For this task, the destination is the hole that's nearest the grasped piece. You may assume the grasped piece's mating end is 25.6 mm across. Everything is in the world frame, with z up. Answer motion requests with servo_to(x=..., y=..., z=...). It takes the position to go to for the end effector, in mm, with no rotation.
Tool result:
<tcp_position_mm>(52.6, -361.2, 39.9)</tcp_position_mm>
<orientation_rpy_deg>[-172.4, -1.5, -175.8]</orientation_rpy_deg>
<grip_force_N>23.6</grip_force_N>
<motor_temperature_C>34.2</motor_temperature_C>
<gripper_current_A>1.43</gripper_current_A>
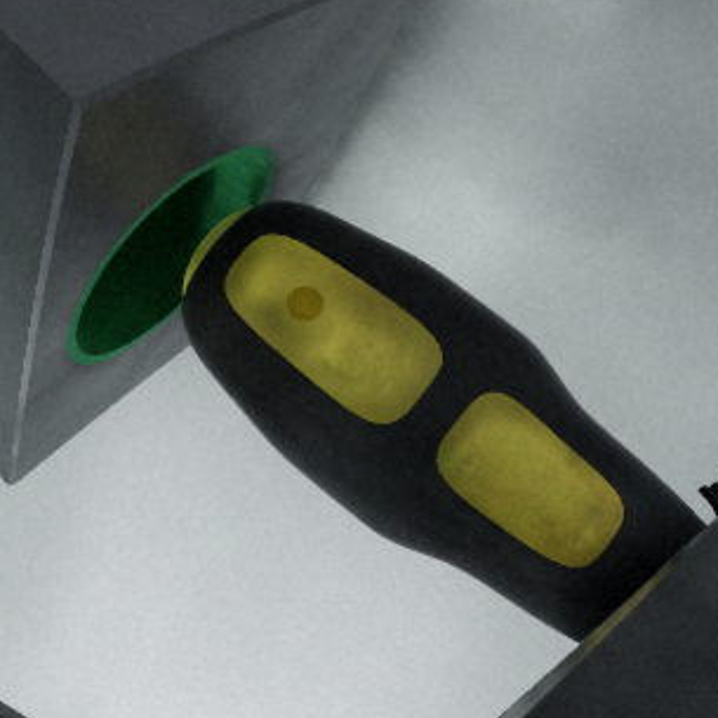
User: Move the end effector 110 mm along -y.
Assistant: servo_to(x=52.6, y=-471.2, z=39.9)
